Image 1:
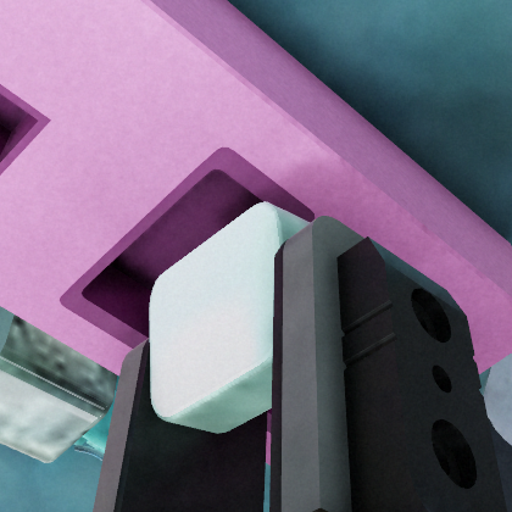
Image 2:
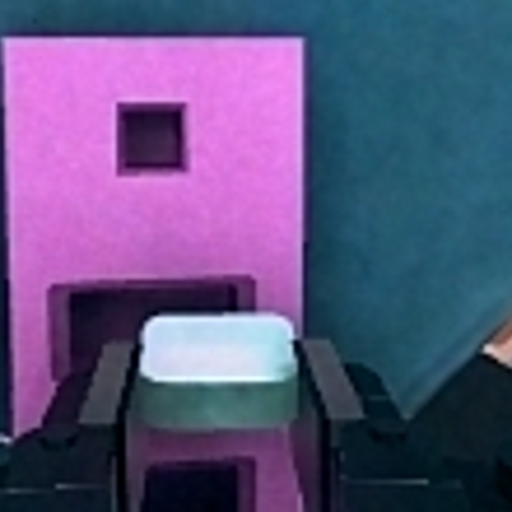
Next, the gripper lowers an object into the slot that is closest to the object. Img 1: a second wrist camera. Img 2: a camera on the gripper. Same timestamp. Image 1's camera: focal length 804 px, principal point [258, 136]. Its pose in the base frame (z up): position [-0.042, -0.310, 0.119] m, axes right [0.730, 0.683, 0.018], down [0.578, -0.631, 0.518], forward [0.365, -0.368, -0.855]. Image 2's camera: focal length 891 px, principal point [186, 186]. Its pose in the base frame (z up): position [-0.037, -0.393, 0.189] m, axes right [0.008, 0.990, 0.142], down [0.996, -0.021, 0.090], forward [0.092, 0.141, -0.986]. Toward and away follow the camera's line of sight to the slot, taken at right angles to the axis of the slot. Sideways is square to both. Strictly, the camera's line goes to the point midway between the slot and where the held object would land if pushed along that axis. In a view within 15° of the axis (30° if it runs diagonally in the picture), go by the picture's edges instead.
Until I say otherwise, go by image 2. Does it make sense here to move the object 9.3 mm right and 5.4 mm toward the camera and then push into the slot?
No. That move goes the wrong way. Swing the object's rear end 15 deg right and 8 deg toward the camera, pivoting on its leading end. Move the object 9.3 mm left and 5.4 mm toward the camera. Then slide it straight in.
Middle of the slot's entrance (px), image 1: [182, 260]
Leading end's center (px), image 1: [231, 253]
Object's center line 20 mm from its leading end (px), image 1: [240, 387]
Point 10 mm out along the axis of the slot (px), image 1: [178, 305]
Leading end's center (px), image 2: [217, 338]
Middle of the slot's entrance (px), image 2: [154, 328]
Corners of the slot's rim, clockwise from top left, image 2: [67, 291], [238, 284], [239, 364], [69, 372]
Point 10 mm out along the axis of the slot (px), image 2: [160, 341]
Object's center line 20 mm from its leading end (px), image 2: [218, 398]
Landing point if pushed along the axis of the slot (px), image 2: [210, 327]
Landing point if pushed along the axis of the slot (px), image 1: [231, 220]
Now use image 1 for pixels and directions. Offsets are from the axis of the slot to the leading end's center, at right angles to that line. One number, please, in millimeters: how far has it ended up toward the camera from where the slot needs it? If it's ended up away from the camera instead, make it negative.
+8.2 mm
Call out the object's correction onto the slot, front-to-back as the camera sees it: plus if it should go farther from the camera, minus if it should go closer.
+8.2 mm
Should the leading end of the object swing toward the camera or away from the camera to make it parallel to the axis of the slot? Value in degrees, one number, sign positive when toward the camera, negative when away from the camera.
-16
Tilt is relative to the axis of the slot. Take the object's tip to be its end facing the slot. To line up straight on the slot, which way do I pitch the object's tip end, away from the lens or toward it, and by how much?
Away from the lens, 16°
